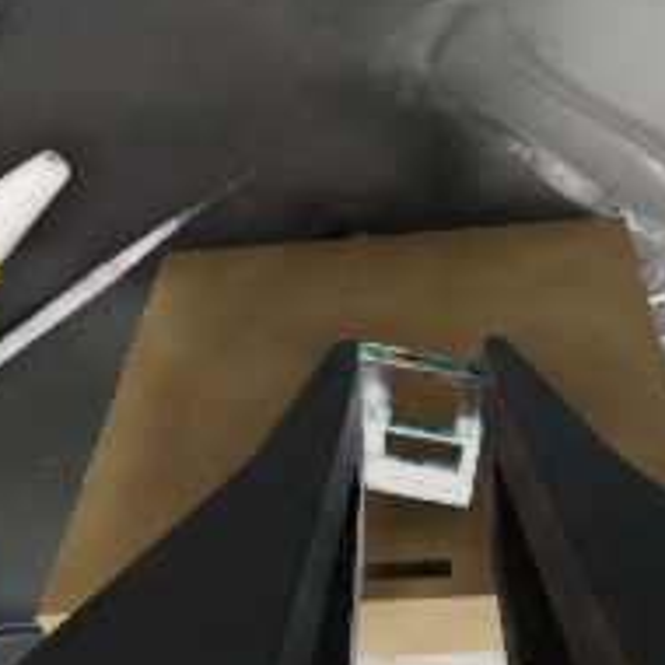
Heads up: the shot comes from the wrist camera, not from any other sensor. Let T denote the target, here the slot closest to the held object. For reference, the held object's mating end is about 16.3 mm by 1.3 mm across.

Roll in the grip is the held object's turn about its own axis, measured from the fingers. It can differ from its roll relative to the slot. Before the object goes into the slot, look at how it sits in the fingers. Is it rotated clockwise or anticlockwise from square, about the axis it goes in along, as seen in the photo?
It's rotated clockwise from square.
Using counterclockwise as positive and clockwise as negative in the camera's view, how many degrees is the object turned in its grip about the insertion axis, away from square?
-12°
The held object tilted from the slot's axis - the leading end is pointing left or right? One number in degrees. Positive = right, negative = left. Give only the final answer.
-6
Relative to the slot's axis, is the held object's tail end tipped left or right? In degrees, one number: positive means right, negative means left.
6
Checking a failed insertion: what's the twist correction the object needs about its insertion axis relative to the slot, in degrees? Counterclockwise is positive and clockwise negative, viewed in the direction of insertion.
10°
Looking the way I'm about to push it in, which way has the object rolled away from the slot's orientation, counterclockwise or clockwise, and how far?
Clockwise, 10°.
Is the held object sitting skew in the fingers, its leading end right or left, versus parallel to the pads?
left
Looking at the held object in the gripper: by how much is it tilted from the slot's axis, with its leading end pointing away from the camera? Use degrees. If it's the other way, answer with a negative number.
12
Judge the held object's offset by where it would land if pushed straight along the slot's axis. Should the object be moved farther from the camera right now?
No
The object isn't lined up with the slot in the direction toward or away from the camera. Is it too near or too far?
Too far
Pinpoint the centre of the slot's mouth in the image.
[391, 571]
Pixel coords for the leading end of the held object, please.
[416, 493]
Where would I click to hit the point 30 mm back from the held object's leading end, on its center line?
[425, 391]
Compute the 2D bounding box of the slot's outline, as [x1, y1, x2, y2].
[332, 559, 451, 582]
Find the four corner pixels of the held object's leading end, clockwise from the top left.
[366, 479], [468, 499], [467, 508], [364, 487]
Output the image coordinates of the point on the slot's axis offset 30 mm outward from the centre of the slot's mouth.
[362, 442]
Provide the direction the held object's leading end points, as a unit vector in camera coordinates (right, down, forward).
[-0.02, 0.70, 0.71]
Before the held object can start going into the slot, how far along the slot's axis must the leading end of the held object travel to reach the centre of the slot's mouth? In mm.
6.9 mm
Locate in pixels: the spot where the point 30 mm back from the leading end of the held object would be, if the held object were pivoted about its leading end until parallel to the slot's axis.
[390, 356]
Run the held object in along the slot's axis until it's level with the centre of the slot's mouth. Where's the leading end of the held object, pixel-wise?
[421, 520]
